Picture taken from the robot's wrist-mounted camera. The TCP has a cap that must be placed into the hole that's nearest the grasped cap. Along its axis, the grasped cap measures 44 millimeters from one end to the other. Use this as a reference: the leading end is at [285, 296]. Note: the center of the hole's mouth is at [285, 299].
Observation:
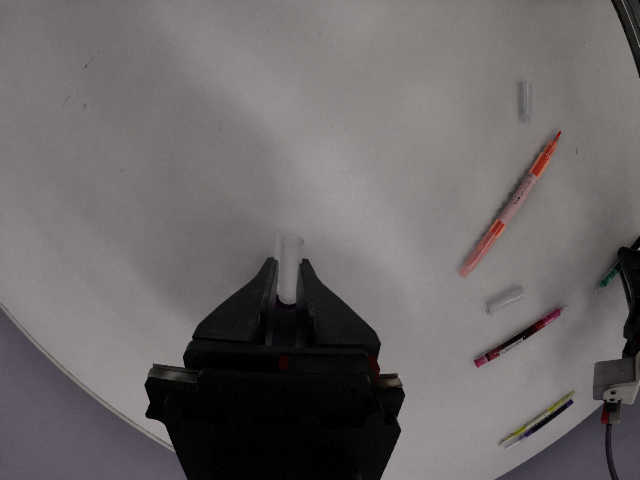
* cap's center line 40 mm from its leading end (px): [289, 239]
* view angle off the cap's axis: 45.5°
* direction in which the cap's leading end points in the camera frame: [-0.11, 0.82, 0.55]
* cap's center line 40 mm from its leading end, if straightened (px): [287, 241]

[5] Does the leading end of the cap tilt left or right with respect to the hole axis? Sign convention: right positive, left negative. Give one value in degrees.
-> -1.0

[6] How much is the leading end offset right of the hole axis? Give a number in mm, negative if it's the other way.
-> 0.5

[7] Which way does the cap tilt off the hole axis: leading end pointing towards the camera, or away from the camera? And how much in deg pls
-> towards, 3.1°

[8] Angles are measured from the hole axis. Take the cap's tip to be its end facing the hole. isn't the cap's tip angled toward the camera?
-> yes
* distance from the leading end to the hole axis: 0.8 mm
